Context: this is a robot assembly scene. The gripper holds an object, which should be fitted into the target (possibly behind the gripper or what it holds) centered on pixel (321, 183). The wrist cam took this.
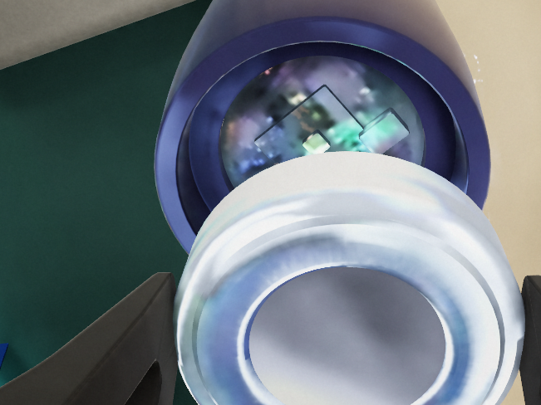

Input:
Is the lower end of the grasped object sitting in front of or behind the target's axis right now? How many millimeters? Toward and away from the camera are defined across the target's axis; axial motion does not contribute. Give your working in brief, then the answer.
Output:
Leading end at (345, 298), target at (321, 183)
Gap along the axis ≈ 26.2 mm
Pushed straight in, it lands at (342, 224)
Its miss has a component of 41.7 px away from the viewer
Scale that way ≈ 3.99 px/mm
Offset = 41.7 / 3.99 = 10.5 mm
Answer: behind, 10.5 mm
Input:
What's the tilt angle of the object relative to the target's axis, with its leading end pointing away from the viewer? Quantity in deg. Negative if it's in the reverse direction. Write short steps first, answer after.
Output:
If it were straight, the object would be seen about 38° from end-on
It's seen about 36° from end-on
Its back end leans 38 - 36 = 2° toward the viewer, so its leading end points away from the viewer
Answer: 2
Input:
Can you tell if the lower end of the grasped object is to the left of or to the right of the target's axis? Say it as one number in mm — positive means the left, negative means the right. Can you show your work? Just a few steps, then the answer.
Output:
Leading end at (345, 298), target at (321, 183)
Gap along the axis ≈ 26.2 mm
Pushed straight in, it lands at (342, 224)
Its miss has a component of 20.5 px to the right
Scale that way ≈ 4.61 px/mm
Offset = 20.5 / 4.61 = 4.4 mm
Answer: -4.4
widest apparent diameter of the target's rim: 291 px
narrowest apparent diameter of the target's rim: 255 px
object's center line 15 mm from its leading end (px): (346, 352)
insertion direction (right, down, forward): [0.03, -0.45, 0.89]
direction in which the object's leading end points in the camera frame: [0.04, -0.42, 0.90]
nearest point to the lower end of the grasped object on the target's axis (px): (320, 251)
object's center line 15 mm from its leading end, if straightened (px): (347, 353)
